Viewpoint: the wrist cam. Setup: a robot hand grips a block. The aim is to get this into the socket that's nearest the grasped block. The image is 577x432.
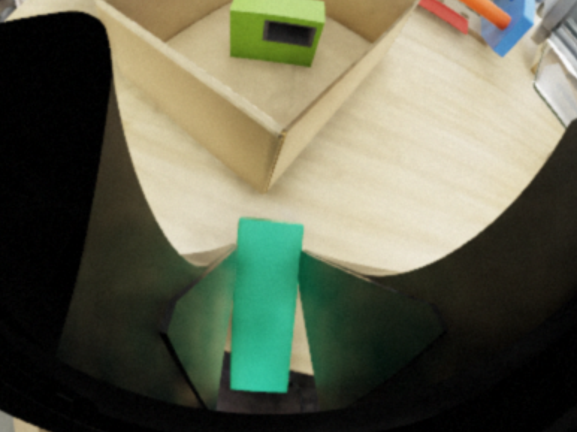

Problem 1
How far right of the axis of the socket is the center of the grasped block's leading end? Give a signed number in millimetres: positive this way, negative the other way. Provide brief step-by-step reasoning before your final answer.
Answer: Leading end at [271, 220], socket at [288, 33]
Gap along the axis ≈ 124.0 mm
Pushed straight in, it lands at [288, 33]
Its miss has a component of 0.4 px left
Scale that way ≈ 1.48 px/mm
Offset = 0.4 / 1.48 = 0.3 mm
Answer: -0.3

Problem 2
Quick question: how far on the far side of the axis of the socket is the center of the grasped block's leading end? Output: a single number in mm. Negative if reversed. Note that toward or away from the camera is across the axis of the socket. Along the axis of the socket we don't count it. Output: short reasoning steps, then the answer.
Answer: Leading end at [271, 220], socket at [288, 33]
Gap along the axis ≈ 124.0 mm
Pushed straight in, it lands at [288, 33]
Its miss has a component of 0.2 px towards the camera
Scale that way ≈ 1.1 px/mm
Offset = 0.2 / 1.1 = 0.2 mm
Answer: -0.2

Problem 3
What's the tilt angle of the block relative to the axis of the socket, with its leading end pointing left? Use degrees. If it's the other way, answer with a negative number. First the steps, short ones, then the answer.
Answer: Leading end at [271, 220]
50 mm back along its center line: [262, 321]
If it were straight, that would be at [264, 331]
The difference has a component of 2.8 px left
At about 2.22 px/mm, that's 2.8 / 2.22 = 1.3 mm
Its rear end leans asin(1.3 / 50) = 1° that way, so its leading end points right
Answer: -1

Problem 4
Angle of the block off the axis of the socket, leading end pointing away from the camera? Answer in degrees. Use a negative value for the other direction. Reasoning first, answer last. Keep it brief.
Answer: If it were straight, the block would be seen about 78° from end-on
It's seen about 95° from end-on
Its rear end leans 95 - 78 = 17° away from the camera, so its leading end points towards the camera
Answer: -17

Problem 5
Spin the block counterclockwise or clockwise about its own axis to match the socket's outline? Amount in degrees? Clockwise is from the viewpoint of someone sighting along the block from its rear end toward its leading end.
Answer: clockwise, 1°

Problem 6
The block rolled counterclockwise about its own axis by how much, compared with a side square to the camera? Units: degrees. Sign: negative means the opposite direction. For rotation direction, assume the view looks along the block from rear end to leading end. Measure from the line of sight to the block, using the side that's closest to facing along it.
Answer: -2

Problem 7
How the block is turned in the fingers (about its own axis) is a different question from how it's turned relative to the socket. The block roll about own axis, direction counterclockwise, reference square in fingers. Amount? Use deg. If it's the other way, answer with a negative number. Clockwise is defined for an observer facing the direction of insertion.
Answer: 2
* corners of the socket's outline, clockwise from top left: [268, 21], [312, 28], [307, 45], [266, 39]
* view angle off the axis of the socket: 40°
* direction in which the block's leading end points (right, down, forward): [0.10, -0.99, 0.13]
